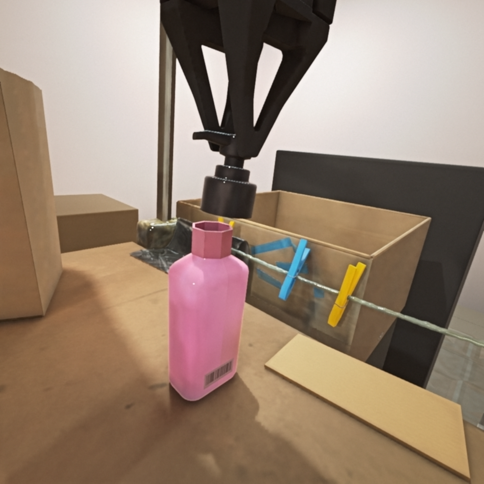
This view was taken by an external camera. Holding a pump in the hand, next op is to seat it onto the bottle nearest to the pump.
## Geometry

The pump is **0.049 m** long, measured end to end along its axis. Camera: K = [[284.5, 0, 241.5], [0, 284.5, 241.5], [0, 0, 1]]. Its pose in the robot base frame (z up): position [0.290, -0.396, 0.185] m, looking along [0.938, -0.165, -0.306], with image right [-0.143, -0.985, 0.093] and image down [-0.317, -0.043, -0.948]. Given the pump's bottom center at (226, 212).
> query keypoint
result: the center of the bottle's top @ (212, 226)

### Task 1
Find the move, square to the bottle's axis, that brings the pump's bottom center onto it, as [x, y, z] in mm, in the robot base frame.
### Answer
[6.3, 8.2, 0.0]
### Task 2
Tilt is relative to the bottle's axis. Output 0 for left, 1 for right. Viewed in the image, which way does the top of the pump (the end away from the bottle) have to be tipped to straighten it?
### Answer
0
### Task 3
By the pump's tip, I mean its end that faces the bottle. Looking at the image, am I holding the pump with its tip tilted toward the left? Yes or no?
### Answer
Yes
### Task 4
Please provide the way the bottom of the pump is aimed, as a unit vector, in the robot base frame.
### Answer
[-0.04, 0.09, -1.00]
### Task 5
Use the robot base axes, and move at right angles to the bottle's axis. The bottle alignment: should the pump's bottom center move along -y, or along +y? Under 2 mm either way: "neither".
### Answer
+y
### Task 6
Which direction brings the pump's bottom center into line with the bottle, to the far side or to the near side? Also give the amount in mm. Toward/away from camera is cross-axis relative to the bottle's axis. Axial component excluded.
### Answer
Hard to tell from this view: somewhere between 3.0 mm to the far side and 15.0 mm to the far side. A closer look or another angle would help.
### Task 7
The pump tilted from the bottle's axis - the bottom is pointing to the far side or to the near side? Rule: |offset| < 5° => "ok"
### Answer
ok
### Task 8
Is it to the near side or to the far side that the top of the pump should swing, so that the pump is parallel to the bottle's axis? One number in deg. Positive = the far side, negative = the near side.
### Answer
-3
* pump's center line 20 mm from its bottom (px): (230, 183)
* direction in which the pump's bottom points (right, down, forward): [-0.17, 0.95, 0.25]
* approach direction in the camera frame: [-0.09, 0.95, 0.31]
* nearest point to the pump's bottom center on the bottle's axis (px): (213, 210)
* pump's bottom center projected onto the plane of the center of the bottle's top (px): (224, 229)
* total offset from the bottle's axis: 10.3 mm
